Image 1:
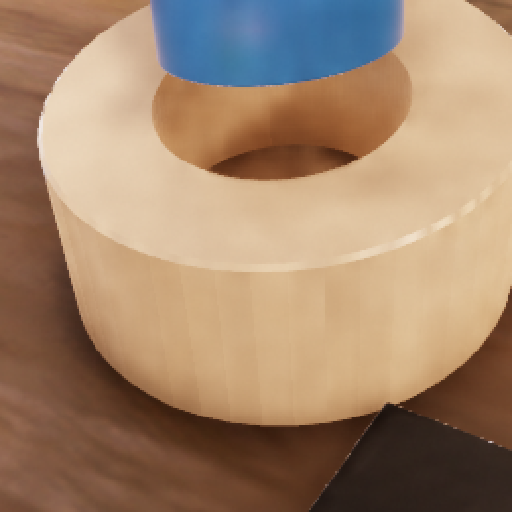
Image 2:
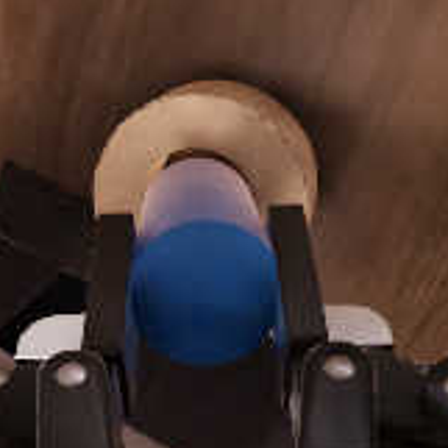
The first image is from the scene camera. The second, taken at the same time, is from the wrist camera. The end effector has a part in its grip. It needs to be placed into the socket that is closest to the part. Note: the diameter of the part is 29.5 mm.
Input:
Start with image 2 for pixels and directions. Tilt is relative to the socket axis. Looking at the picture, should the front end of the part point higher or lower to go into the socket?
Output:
higher
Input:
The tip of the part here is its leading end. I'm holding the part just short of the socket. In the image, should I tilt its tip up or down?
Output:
Up
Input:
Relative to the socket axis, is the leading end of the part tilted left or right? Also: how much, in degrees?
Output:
Left, 14.6°
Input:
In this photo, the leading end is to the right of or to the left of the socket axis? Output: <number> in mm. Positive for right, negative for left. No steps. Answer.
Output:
2
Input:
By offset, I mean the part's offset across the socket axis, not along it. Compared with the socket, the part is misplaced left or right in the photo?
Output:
Right
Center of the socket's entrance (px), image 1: (279, 96)
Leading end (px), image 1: (278, 43)
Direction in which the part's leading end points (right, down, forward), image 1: [0.13, 0.81, 0.58]
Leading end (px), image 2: (198, 212)
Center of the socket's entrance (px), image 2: (197, 205)
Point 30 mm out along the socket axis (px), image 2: (168, 243)
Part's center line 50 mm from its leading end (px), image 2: (204, 278)
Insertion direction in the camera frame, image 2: [0.27, -0.25, 0.93]
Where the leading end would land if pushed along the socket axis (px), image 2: (203, 205)
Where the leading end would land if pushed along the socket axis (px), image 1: (280, 88)
